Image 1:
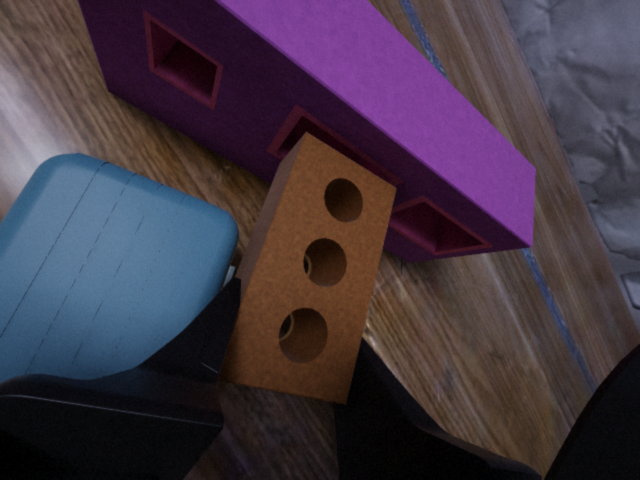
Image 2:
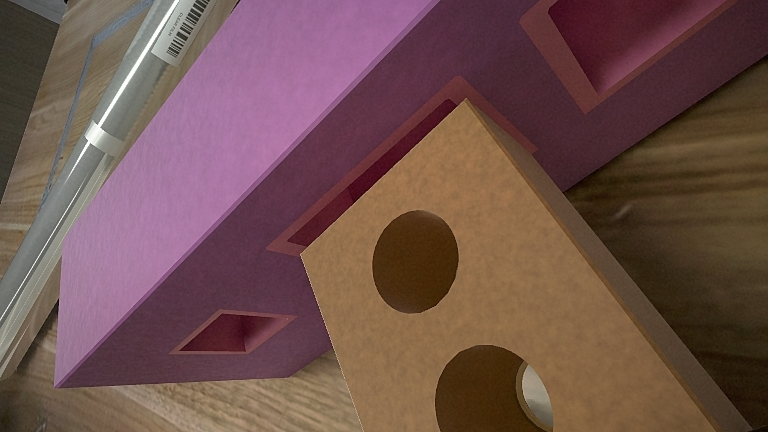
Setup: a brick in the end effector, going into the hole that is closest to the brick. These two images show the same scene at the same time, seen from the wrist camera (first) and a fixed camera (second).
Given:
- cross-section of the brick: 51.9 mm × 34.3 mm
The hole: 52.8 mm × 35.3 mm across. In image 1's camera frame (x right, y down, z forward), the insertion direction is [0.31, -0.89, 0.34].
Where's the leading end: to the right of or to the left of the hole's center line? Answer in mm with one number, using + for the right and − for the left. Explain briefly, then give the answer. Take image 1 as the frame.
Leading end at [336, 175], hole at [331, 165]
Gap along the axis ≈ 4.6 mm
Pushed straight in, it lands at [339, 167]
Its miss has a component of 7.7 px to the right
Scale that way ≈ 1.93 px/mm
Offset = 7.7 / 1.93 = 4.0 mm
Answer: 4.0

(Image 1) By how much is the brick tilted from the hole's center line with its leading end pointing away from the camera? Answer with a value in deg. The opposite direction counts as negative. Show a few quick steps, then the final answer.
If it were straight, the brick would be seen about 56° from end-on
It's seen about 59° from end-on
Its rear end leans 59 - 56 = 3° further from the camera, so its leading end points nearer to the camera
Answer: -3
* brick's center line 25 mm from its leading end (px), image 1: [322, 218]
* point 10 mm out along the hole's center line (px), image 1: [325, 181]
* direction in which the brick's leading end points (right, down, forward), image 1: [0.28, -0.91, 0.29]
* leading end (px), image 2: [417, 202]
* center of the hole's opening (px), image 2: [404, 198]
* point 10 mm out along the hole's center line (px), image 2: [418, 229]
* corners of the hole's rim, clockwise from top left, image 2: [285, 241], [448, 97], [518, 156], [375, 263]
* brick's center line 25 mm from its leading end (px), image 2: [467, 289]
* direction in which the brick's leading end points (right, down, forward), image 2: [-0.39, -0.76, 0.52]
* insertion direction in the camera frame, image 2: [-0.33, -0.79, 0.52]
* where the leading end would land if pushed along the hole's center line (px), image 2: [410, 187]
